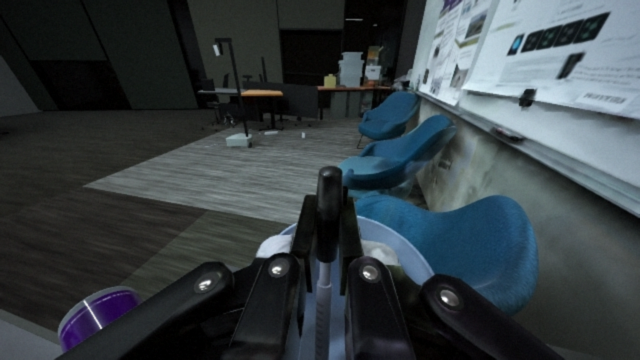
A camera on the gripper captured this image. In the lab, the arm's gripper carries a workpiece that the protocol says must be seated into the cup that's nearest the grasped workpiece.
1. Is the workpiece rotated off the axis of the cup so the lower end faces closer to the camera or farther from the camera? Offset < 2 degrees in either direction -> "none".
none

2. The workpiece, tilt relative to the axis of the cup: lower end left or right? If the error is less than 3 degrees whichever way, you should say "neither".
neither

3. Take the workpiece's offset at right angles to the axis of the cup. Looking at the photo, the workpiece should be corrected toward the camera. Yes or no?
Yes

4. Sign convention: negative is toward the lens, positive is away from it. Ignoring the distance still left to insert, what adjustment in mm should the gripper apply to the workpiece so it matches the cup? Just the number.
-8

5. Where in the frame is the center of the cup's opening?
[343, 271]

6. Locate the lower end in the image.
[326, 253]

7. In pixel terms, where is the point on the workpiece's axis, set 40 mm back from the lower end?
[329, 190]

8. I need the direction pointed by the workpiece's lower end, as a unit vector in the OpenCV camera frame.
[-0.02, 0.87, 0.49]

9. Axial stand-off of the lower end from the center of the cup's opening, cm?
0.2 cm

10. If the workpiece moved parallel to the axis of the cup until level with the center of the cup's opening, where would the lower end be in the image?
[326, 256]
